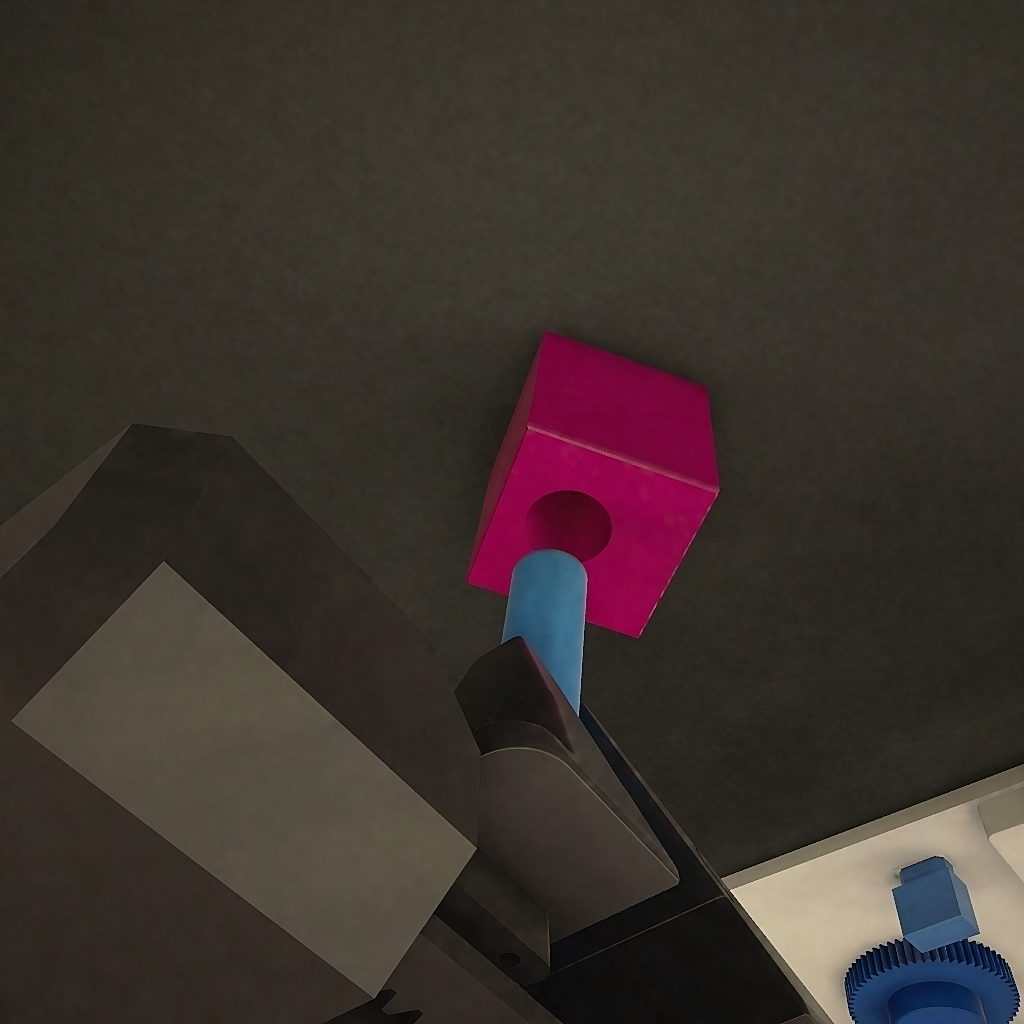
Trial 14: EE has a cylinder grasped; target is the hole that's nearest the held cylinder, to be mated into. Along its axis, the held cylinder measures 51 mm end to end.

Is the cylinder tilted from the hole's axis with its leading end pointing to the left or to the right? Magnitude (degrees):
0°
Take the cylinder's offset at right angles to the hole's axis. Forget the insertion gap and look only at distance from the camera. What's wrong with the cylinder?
Too close to the camera.
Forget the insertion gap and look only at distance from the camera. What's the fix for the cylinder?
Move it away from the camera.
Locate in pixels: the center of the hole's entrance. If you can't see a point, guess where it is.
(567, 528)
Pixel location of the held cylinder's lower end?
(550, 577)
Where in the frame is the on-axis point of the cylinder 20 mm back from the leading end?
(543, 641)
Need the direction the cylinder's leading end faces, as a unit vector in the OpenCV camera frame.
[0.10, -0.58, 0.81]
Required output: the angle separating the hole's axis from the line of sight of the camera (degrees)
35°
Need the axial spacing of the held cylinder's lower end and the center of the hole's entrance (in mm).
22.5 mm
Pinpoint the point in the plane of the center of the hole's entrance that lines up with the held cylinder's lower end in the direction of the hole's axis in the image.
(557, 517)
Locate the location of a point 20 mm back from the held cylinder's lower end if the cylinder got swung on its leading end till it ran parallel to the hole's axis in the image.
(542, 639)
